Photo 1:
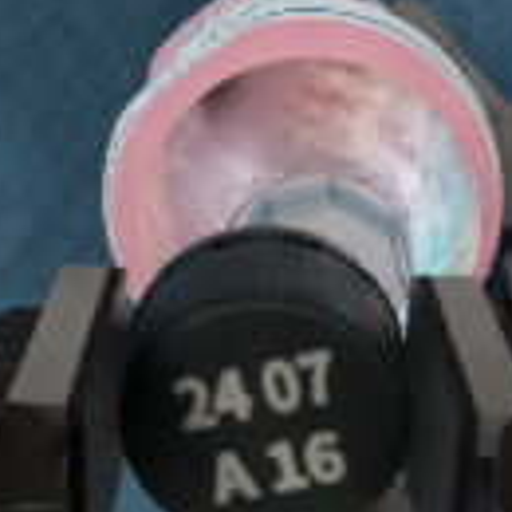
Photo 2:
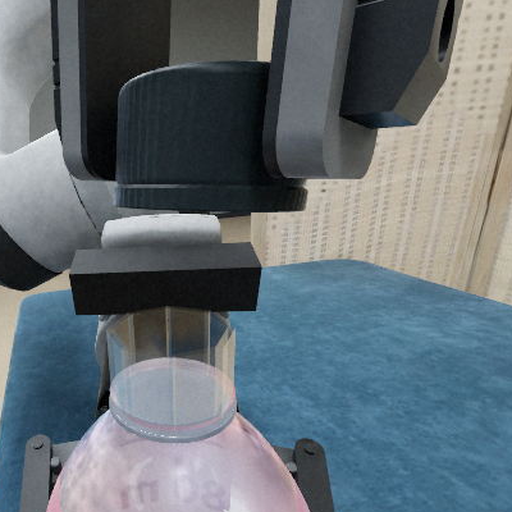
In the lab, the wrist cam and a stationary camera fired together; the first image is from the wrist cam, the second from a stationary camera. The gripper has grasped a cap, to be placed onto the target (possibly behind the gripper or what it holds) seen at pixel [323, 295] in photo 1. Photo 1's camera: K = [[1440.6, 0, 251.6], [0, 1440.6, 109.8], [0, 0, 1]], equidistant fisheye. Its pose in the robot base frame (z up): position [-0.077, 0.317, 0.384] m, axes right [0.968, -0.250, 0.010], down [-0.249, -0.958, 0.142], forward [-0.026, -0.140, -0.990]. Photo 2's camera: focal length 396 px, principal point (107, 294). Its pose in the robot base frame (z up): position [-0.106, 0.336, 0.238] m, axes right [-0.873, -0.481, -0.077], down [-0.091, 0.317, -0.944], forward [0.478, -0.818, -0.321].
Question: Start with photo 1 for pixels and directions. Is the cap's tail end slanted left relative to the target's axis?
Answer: yes

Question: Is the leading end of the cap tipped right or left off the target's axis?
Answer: right

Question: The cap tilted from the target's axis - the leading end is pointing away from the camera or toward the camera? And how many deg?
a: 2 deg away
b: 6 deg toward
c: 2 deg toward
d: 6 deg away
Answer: b

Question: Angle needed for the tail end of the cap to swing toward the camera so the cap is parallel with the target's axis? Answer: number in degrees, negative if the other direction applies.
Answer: 6

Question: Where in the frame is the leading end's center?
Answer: (265, 353)

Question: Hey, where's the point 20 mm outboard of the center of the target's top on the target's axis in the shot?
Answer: (333, 341)

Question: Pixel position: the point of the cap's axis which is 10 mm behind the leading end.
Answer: (265, 392)

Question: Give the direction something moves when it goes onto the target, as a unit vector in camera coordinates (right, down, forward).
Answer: [-0.01, -0.14, 0.99]

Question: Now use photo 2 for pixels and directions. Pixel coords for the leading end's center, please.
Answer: (204, 207)

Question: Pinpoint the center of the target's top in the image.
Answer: (169, 328)

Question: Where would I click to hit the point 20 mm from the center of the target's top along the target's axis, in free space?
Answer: (166, 230)

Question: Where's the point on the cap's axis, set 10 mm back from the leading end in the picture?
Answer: (209, 145)

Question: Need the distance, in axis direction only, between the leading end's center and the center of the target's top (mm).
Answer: 24.3

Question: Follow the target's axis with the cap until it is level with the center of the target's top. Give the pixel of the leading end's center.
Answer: (204, 337)

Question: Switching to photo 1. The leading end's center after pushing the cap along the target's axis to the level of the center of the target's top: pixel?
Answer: (261, 296)
